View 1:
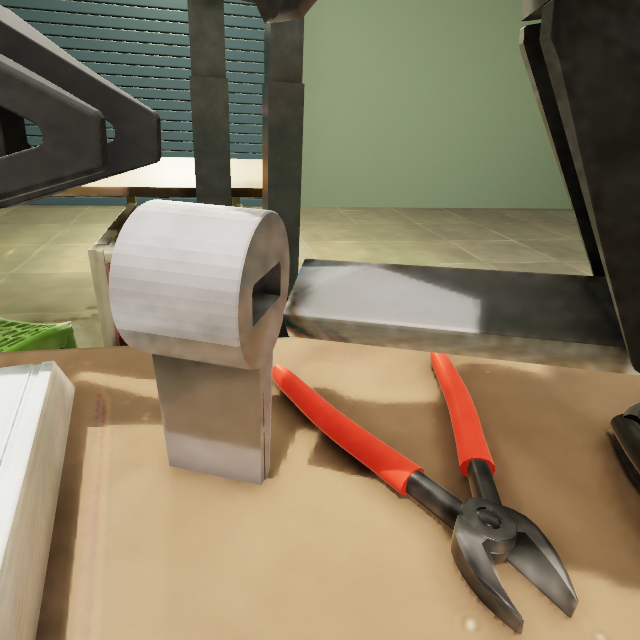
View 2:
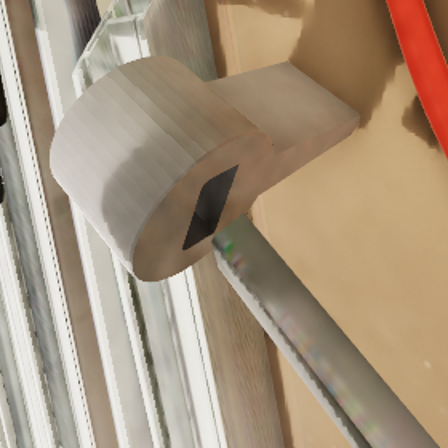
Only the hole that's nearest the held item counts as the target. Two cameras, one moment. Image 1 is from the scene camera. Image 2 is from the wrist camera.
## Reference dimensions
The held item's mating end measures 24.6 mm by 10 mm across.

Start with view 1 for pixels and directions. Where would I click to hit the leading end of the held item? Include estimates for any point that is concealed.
[297, 295]
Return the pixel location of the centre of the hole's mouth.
[267, 291]
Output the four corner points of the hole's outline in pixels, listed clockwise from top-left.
[251, 286], [280, 260], [280, 295], [252, 327]
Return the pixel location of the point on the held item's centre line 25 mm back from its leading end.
[378, 301]
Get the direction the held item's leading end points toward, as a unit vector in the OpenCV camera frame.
[-0.96, -0.09, 0.27]
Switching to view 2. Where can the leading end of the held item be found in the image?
[230, 242]
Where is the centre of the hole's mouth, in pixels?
[209, 209]
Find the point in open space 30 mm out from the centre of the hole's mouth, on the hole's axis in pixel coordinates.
[291, 293]
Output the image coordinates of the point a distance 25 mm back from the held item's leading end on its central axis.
[295, 324]
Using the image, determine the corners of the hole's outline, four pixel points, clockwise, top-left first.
[203, 181], [239, 163], [214, 232], [180, 253]
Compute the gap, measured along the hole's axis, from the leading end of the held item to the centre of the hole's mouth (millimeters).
10.0
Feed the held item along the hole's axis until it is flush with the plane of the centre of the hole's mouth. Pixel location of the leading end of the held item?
[205, 216]
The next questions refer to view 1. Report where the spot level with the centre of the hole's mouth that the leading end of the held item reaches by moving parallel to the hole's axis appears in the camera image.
[265, 290]
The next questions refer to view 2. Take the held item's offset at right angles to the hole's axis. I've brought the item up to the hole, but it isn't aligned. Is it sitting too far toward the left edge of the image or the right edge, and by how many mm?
The left edge, 2.0 mm
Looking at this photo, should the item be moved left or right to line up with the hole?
It should be moved right.
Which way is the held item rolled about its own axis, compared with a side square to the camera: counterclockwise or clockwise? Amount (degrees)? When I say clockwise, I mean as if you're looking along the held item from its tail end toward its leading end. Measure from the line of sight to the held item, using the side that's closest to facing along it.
9° clockwise
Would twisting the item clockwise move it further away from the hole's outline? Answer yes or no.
No
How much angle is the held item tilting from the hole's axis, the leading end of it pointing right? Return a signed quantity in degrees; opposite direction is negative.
5
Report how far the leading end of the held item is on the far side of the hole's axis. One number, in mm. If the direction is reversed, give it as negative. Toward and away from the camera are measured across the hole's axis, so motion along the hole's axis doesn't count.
1.0
